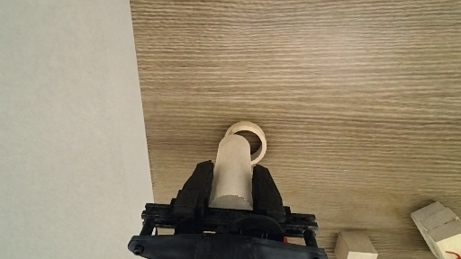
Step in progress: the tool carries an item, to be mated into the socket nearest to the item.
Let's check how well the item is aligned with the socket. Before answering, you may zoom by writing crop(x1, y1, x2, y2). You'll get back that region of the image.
crop(170, 100, 280, 210)
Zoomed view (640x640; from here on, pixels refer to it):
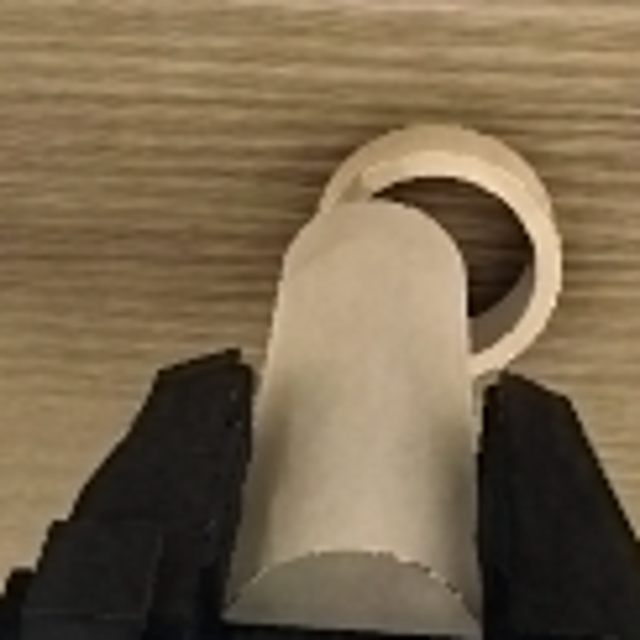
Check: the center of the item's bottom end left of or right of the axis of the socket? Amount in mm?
left, 9.7 mm
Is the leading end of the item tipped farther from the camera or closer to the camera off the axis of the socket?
closer
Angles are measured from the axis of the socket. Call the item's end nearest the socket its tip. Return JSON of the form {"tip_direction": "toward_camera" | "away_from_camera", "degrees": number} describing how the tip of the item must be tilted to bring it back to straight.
{"tip_direction": "away_from_camera", "degrees": 3}
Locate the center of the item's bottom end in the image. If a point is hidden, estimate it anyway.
(373, 282)
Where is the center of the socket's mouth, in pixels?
(434, 270)
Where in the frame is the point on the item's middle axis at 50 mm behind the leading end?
(362, 454)
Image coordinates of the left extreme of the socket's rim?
(332, 265)
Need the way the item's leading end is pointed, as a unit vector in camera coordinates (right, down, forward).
[0.04, -0.38, 0.92]
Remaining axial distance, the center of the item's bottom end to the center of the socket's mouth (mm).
5.4 mm
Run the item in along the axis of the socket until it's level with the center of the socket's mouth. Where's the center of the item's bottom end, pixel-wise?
(374, 268)
